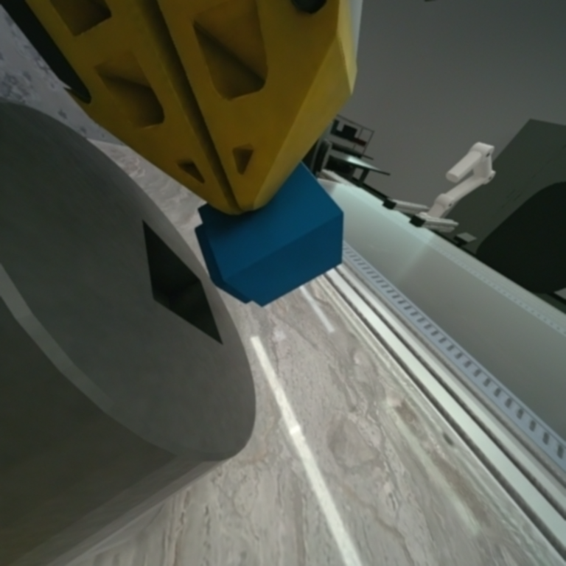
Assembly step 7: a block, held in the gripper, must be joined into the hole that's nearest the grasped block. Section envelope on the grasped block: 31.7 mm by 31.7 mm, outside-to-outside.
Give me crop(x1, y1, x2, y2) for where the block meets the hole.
crop(80, 190, 400, 510)
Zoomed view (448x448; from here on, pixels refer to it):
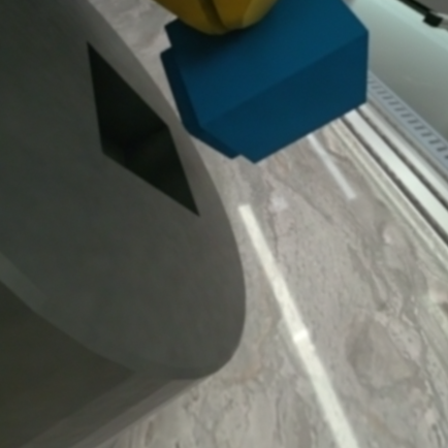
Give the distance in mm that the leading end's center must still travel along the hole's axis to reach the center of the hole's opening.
13.5 mm
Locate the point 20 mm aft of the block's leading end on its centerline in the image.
[261, 74]
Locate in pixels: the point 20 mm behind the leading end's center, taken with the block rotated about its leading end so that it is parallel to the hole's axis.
[261, 76]
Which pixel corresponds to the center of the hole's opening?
[147, 134]
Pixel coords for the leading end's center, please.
[198, 110]
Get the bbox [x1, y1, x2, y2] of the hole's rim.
[86, 40, 200, 217]
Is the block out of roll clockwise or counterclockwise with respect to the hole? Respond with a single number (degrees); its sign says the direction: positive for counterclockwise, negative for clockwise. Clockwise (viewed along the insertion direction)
9
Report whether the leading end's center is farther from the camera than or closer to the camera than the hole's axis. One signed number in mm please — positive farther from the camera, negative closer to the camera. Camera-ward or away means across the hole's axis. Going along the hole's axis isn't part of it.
5.0
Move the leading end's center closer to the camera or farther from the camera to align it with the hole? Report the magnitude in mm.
5.0 mm closer
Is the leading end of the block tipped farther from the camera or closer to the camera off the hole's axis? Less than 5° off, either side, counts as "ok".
Farther
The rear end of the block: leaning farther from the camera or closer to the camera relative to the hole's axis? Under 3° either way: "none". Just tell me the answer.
Closer
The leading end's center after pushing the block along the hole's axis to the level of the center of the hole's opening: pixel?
[153, 134]
